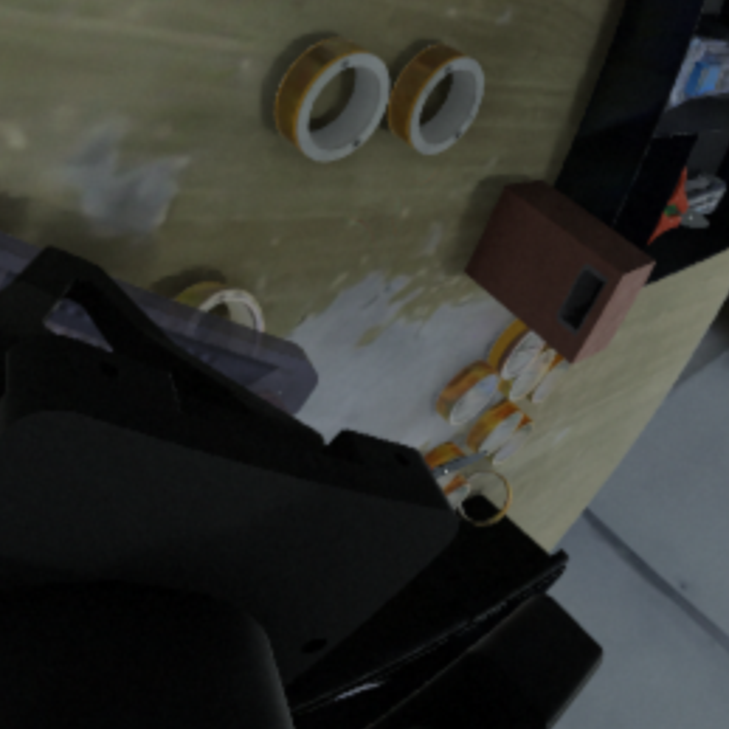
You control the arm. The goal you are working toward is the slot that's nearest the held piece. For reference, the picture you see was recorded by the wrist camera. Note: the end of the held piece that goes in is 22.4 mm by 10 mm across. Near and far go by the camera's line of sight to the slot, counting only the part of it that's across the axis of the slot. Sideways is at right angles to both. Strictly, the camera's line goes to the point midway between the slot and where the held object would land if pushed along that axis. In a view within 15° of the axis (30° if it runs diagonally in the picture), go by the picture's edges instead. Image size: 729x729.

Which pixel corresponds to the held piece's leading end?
(300, 390)

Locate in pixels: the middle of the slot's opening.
(580, 299)

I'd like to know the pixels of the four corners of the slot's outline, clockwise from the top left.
(584, 267), (604, 282), (576, 330), (558, 315)

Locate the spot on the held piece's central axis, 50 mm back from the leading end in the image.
(143, 340)

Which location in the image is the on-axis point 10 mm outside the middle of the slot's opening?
(568, 304)

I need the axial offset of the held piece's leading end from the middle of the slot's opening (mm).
148 mm

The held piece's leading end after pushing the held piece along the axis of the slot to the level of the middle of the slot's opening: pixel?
(581, 299)

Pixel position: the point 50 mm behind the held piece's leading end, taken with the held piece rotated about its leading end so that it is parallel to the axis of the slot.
(140, 426)

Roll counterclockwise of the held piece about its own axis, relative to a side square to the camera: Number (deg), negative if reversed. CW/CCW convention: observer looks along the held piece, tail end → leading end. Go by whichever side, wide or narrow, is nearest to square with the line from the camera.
-30

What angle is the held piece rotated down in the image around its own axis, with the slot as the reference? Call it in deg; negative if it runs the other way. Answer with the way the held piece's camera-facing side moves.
-3

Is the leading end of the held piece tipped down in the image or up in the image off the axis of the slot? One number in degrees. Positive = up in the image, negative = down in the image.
-25
